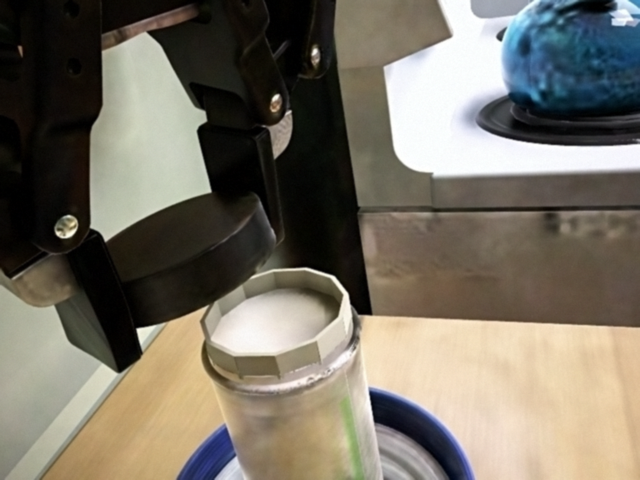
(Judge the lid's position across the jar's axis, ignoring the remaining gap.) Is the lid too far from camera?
No

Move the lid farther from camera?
Yes

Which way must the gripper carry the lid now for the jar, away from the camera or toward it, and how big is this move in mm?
Away from the camera, 2 mm.

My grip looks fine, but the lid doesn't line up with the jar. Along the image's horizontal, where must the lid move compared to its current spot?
To the right of it.

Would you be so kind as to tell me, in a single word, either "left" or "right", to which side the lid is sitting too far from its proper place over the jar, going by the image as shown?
left

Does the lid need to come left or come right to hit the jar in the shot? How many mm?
Right, 20 mm

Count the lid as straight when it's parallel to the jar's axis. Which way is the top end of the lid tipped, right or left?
It's tipped left.

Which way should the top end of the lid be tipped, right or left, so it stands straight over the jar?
It should be tipped right.

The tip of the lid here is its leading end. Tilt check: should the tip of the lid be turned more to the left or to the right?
left

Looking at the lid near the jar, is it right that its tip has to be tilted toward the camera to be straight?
No

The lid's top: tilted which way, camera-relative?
Away from the camera.

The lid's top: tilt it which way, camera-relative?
Toward the camera.
